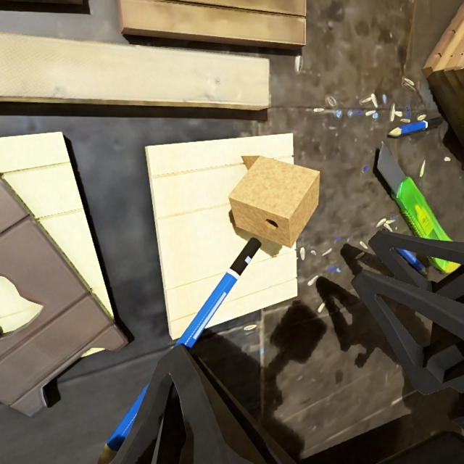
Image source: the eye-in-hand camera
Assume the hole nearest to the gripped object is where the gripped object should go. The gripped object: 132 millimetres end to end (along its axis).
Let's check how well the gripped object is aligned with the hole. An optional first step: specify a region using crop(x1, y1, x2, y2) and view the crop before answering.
crop(220, 180, 320, 280)
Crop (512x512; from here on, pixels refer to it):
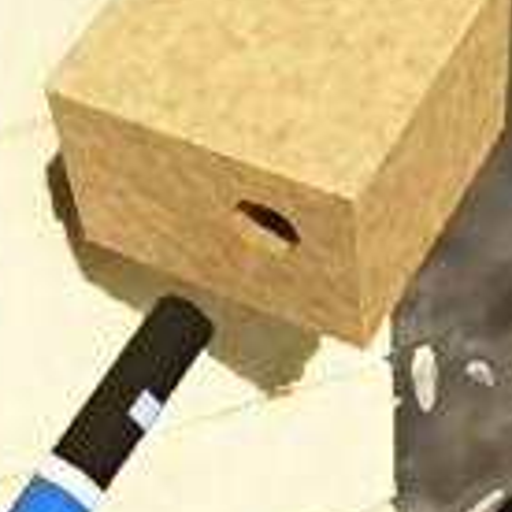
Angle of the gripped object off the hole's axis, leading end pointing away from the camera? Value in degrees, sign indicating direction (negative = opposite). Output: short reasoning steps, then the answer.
If it were straight, the gripped object would be seen about 63° from end-on
It's seen about 71° from end-on
Its rear end leans 71 - 63 = 8° further from the camera, so its leading end points nearer to the camera
=> -8
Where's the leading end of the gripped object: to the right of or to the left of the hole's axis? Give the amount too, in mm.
1.8 mm left
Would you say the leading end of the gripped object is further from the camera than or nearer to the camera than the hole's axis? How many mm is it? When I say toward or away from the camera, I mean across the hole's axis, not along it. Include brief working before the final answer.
Leading end at (191, 307), hole at (264, 228)
Gap along the axis ≈ 11.6 mm
Pushed straight in, it lands at (243, 231)
Its miss has a component of 15.0 px further from the camera
Scale that way ≈ 4.5 px/mm
Offset = 15.0 / 4.5 = 3.3 mm
=> 3.3 mm further
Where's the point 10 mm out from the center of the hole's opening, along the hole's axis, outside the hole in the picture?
(219, 294)
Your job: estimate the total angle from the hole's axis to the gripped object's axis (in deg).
7
